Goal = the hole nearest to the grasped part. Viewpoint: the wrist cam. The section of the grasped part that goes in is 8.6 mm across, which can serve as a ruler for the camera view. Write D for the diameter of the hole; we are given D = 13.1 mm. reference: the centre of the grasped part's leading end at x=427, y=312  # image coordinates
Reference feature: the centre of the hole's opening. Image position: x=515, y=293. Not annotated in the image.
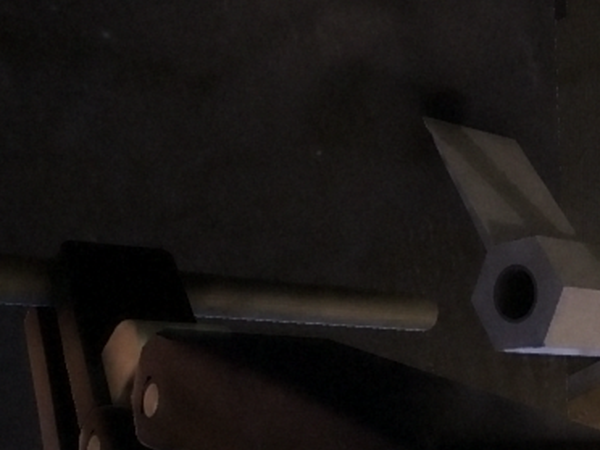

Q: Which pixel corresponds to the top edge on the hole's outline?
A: x=516, y=268

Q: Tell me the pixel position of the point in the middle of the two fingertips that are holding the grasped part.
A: x=102, y=281

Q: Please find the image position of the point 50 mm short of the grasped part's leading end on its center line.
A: x=244, y=297

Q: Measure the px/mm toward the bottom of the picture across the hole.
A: 3.9

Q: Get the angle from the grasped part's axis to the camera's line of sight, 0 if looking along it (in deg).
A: 48°

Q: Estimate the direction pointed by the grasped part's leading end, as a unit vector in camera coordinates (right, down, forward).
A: [0.79, 0.16, 0.60]

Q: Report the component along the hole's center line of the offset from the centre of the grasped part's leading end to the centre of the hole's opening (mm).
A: 31.2 mm

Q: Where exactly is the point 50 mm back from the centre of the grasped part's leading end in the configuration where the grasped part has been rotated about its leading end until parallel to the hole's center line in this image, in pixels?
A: x=245, y=297

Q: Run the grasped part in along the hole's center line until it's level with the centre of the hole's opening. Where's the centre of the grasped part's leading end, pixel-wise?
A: x=516, y=319

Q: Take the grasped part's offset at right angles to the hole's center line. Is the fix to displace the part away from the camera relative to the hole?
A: Yes

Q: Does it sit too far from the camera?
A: No.

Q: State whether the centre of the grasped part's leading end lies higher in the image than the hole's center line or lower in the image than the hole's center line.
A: Lower

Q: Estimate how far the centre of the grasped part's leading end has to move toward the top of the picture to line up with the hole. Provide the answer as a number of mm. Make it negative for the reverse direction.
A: 6.7

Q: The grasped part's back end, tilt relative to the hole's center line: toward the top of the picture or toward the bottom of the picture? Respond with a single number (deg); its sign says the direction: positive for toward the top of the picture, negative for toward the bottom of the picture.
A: 0
